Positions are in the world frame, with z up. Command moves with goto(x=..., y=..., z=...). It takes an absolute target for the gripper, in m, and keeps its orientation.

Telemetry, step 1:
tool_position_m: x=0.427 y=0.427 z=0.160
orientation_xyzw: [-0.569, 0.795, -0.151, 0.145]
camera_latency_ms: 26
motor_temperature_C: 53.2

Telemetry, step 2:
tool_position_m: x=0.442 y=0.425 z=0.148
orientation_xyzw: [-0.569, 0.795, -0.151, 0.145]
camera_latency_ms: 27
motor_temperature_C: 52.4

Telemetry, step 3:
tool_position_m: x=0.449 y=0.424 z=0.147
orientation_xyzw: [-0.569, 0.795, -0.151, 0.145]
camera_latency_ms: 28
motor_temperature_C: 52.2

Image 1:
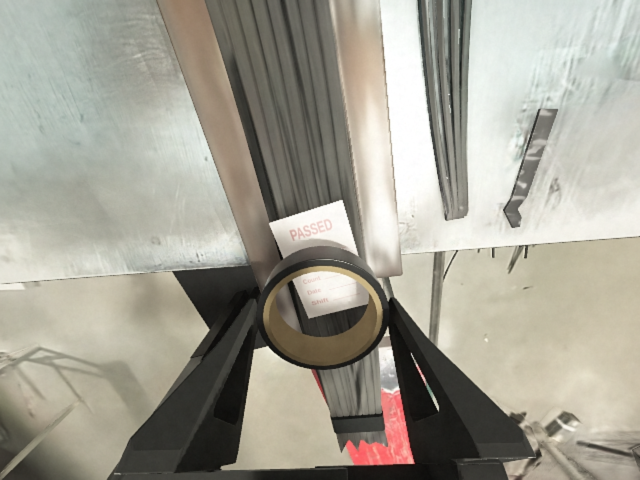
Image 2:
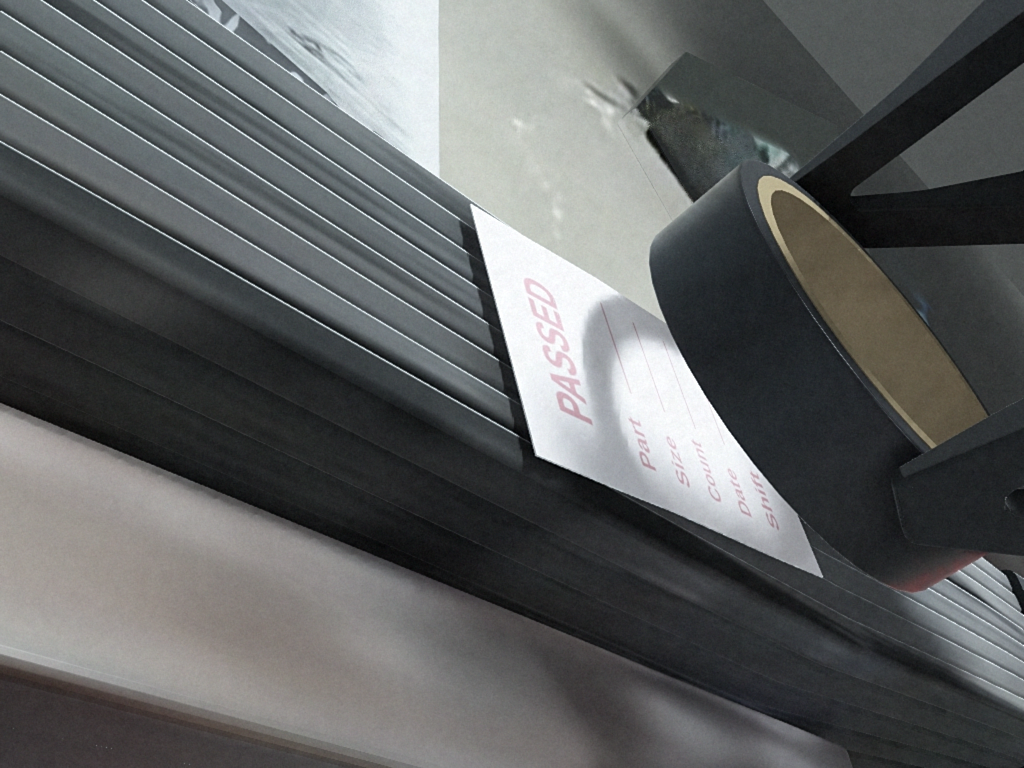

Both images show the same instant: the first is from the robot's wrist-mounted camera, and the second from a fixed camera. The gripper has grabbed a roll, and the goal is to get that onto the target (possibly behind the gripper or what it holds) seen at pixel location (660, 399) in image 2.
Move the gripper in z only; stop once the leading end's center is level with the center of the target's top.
goto(x=0.449, y=0.424, z=0.128)
